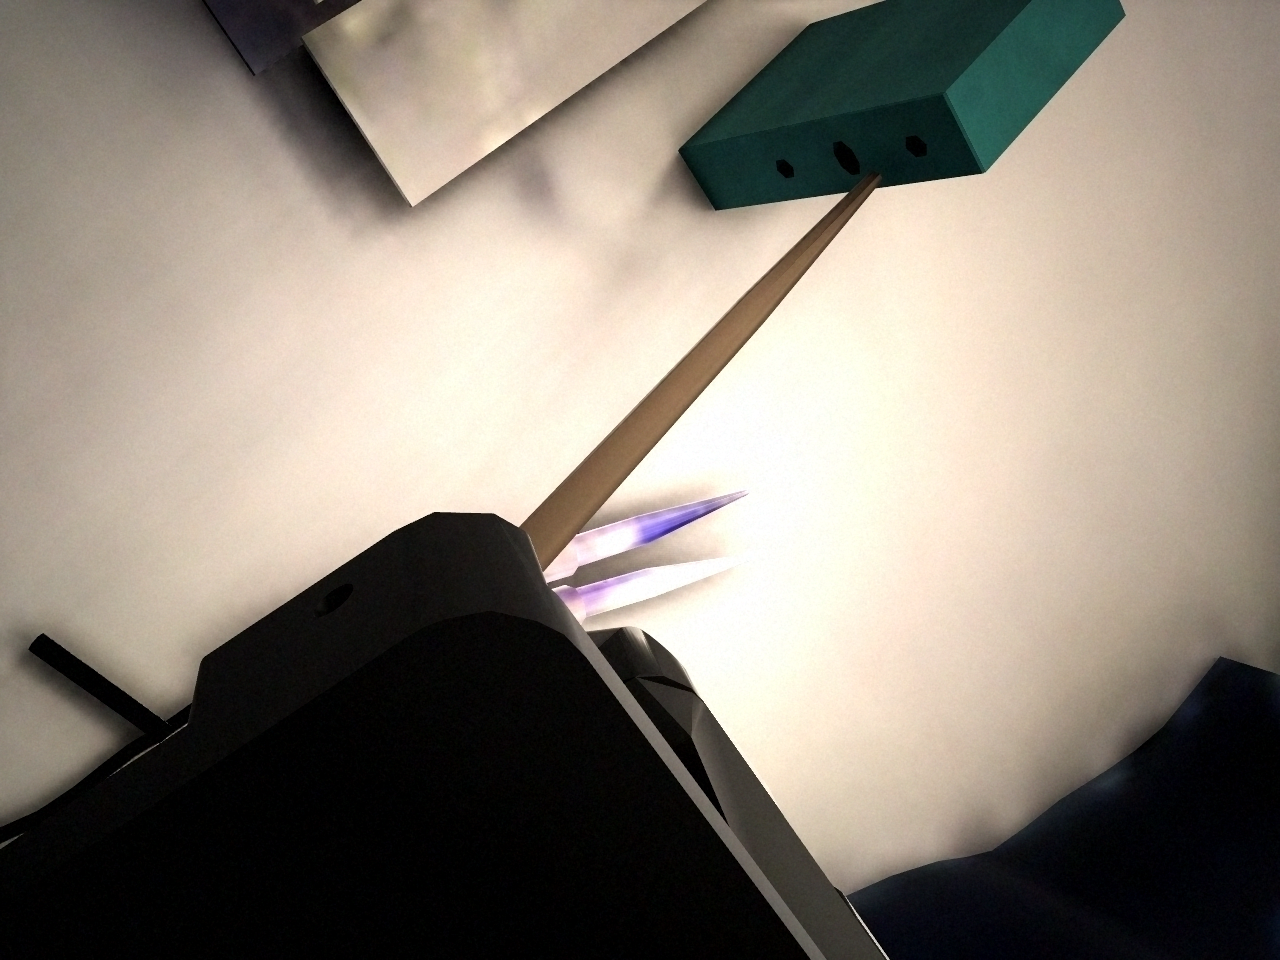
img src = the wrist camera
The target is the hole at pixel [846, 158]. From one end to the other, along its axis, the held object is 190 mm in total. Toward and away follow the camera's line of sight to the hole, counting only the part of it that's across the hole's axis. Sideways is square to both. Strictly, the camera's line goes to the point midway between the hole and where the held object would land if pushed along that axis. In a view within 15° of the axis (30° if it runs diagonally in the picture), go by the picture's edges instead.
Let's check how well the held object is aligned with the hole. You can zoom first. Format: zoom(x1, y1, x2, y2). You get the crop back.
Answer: zoom(730, 80, 990, 340)
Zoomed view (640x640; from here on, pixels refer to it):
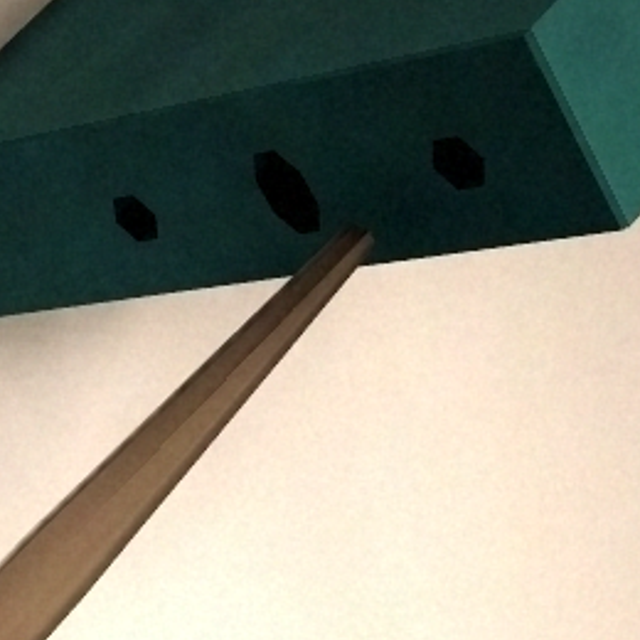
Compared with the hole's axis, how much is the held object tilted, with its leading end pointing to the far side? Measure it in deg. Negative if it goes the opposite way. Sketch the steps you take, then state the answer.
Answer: If it were straight, the held object would be seen about 53° from end-on
It's seen about 52° from end-on
Its tail end leans 53 - 52 = 1° to the near side, so its leading end points to the far side
=> 1
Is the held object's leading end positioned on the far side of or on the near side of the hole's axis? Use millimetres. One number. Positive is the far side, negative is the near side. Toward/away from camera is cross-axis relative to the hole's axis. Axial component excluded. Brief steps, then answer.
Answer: Leading end at (357, 239), hole at (286, 192)
Gap along the axis ≈ 3.5 mm
Pushed straight in, it lands at (386, 208)
Its miss has a component of 58.1 px to the near side
Scale that way ≈ 9.13 px/mm
Offset = 58.1 / 9.13 = 6.4 mm
=> -6.4
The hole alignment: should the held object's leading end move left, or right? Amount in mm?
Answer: left, 5.8 mm
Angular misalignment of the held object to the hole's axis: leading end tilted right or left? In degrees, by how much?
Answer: 0°
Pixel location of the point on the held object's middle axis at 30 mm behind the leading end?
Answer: (100, 517)
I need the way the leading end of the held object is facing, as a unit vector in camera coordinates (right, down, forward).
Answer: [0.62, -0.69, 0.37]
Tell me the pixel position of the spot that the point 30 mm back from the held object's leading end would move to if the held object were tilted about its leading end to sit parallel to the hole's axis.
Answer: (94, 517)
